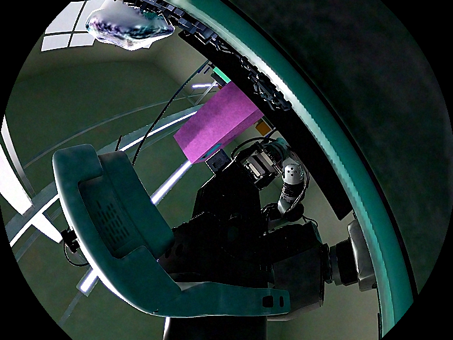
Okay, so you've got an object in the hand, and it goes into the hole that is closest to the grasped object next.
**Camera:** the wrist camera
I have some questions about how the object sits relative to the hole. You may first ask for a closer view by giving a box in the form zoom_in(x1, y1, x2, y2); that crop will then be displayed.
zoom_in(170, 110, 270, 210)
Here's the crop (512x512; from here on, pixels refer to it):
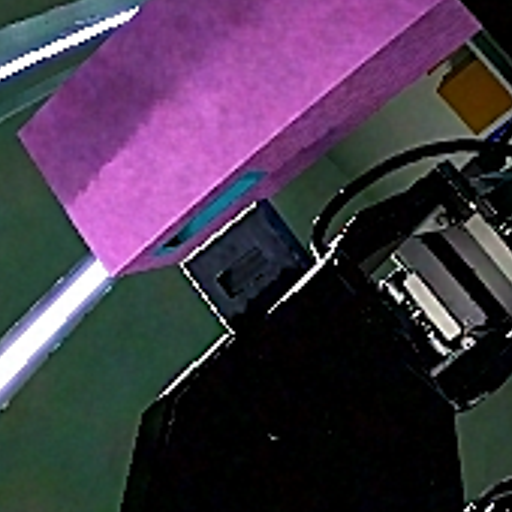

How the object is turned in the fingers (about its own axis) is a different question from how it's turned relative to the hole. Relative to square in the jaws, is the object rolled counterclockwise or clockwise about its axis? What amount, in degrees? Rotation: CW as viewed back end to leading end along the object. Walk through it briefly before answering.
Across its leading end, its midline runs from x=185, y=261 to x=261, y=199
Square in the fingers, that would run from x=187, y=260 to x=259, y=199
So it's rolled about 5° clockwise
Answer: Clockwise, 5°

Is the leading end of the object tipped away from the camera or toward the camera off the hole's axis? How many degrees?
Toward, 7°

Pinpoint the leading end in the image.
x=222, y=230

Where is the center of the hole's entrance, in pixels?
x=208, y=214

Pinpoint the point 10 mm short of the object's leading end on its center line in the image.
x=256, y=275

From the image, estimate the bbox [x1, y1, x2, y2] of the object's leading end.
[178, 197, 266, 264]

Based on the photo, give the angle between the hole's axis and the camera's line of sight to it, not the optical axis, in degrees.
77°

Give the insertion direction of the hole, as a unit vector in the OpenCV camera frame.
[-0.57, -0.82, 0.08]

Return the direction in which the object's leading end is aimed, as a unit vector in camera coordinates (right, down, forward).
[-0.60, -0.80, -0.04]

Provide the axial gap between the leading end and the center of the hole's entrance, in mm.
4.9 mm

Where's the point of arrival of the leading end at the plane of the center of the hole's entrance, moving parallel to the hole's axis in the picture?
x=207, y=208

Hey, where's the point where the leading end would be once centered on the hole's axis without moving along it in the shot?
x=223, y=235
